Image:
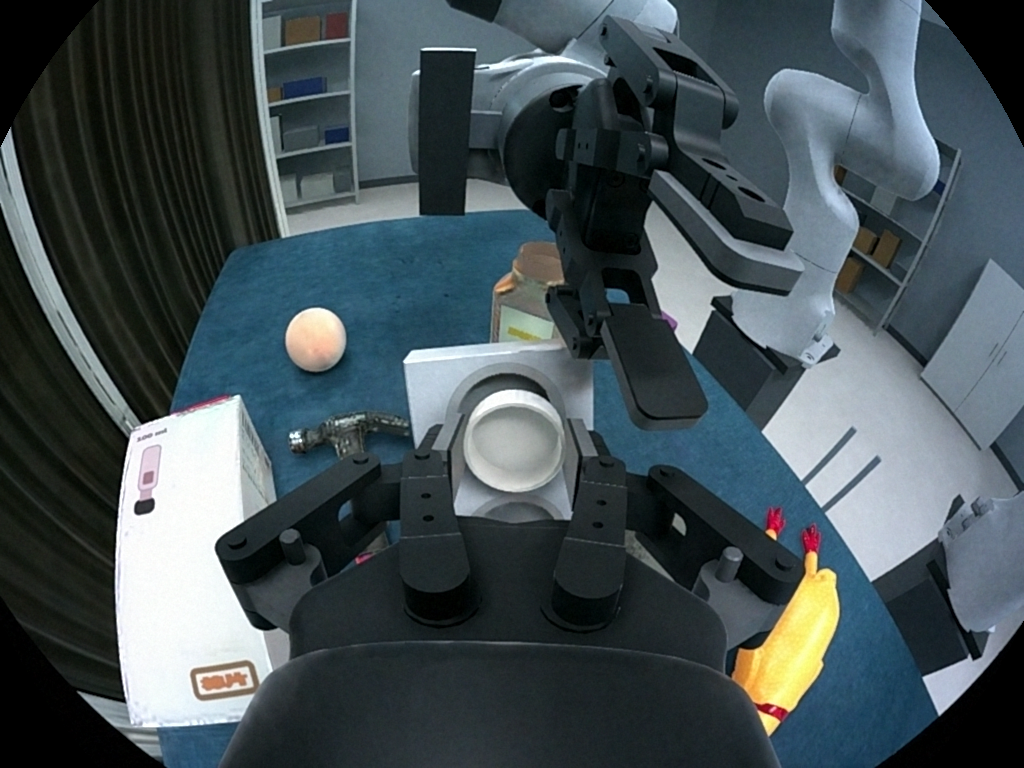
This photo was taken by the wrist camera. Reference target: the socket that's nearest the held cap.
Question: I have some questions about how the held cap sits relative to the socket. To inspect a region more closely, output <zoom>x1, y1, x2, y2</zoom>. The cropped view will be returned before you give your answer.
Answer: <zoom>410, 330, 620, 540</zoom>
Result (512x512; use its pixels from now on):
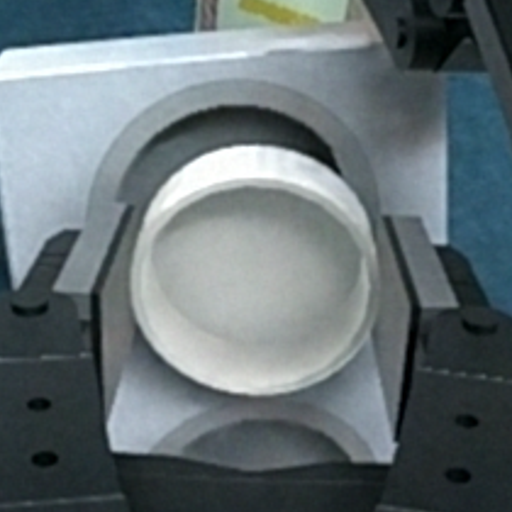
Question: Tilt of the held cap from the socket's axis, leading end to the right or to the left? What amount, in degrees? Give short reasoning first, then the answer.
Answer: Leading end at (256, 250)
10 mm back along its center line: (255, 276)
If it were straight, that would be at (264, 272)
The difference has a component of 10.7 px to the left
At about 6.03 px/mm, that's 10.7 / 6.03 = 1.8 mm
Its rear end leans asin(1.8 / 10) = 10° that way, so its leading end points to the right
=> 10° right
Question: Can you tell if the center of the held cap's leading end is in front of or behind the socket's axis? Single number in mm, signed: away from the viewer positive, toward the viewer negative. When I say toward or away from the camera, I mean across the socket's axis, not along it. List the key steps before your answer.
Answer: Leading end at (256, 250), socket at (235, 225)
Gap along the axis ≈ 5.9 mm
Pushed straight in, it lands at (252, 239)
Its miss has a component of 18.8 px away from the viewer
Scale that way ≈ 5.15 px/mm
Offset = 18.8 / 5.15 = 3.7 mm
=> +3.7
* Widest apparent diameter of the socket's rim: 246 px
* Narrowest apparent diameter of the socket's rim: 228 px
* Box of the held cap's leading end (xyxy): [141, 142, 372, 347]
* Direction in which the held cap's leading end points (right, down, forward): [0.03, -0.32, 0.95]
